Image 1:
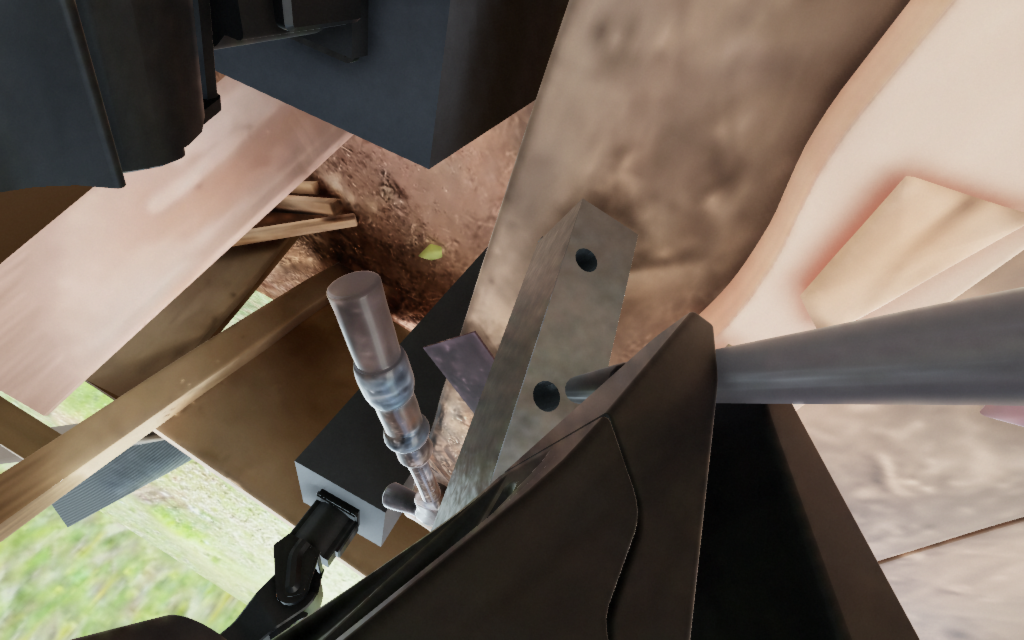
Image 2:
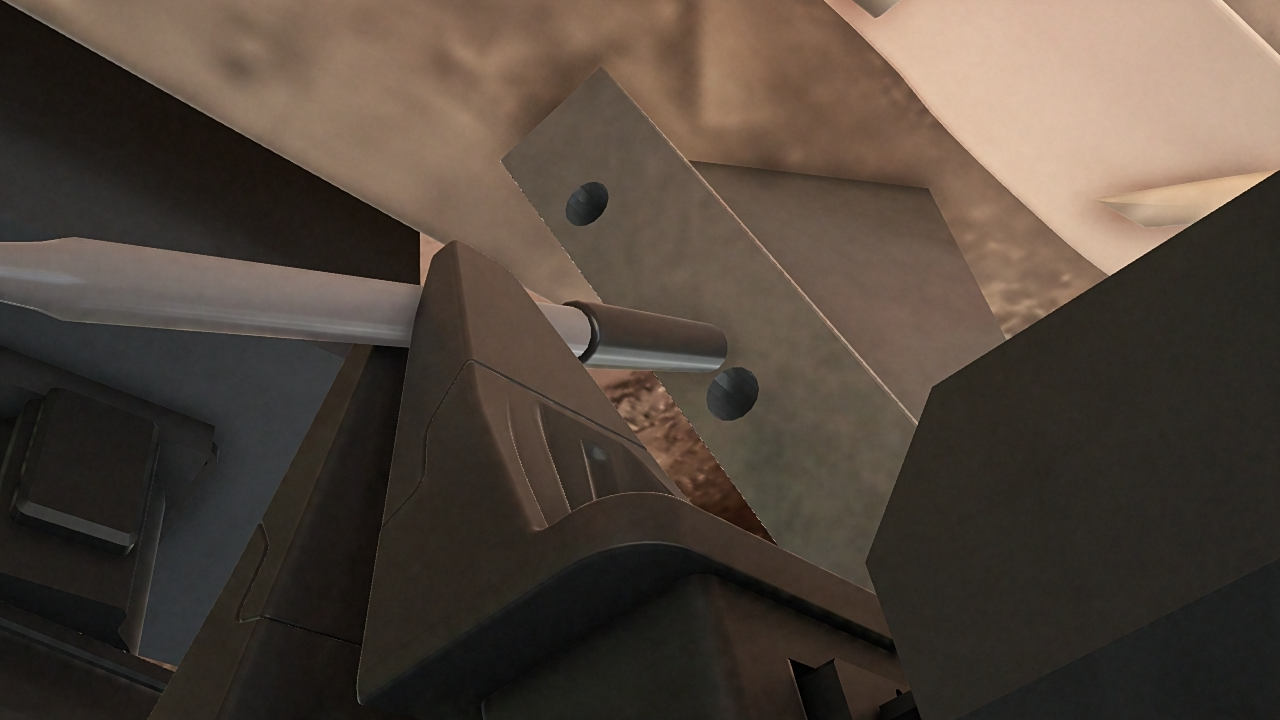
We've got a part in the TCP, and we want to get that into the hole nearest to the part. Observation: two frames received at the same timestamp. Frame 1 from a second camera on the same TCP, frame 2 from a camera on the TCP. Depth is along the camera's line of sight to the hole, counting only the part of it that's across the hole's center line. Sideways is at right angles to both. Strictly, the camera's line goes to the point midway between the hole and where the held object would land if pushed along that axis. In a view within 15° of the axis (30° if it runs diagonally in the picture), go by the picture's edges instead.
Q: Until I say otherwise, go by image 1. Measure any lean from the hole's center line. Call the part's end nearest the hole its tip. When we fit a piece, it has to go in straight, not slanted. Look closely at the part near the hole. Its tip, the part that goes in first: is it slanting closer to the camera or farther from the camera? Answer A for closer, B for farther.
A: B
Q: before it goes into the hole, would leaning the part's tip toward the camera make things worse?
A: no
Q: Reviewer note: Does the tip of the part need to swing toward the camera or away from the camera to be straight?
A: The tip needs to swing 20° toward the camera.
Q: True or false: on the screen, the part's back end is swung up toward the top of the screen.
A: False
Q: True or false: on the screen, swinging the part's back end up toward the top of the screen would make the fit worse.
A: False
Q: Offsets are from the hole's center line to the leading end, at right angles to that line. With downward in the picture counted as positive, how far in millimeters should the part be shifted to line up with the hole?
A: -1.1 mm
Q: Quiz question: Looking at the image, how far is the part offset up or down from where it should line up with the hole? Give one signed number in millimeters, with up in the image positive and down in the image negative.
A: -1.1 mm
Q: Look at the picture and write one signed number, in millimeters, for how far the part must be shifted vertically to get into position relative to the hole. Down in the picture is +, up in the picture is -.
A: -1.1 mm
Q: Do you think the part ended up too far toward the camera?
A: No
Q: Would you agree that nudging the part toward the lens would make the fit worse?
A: No
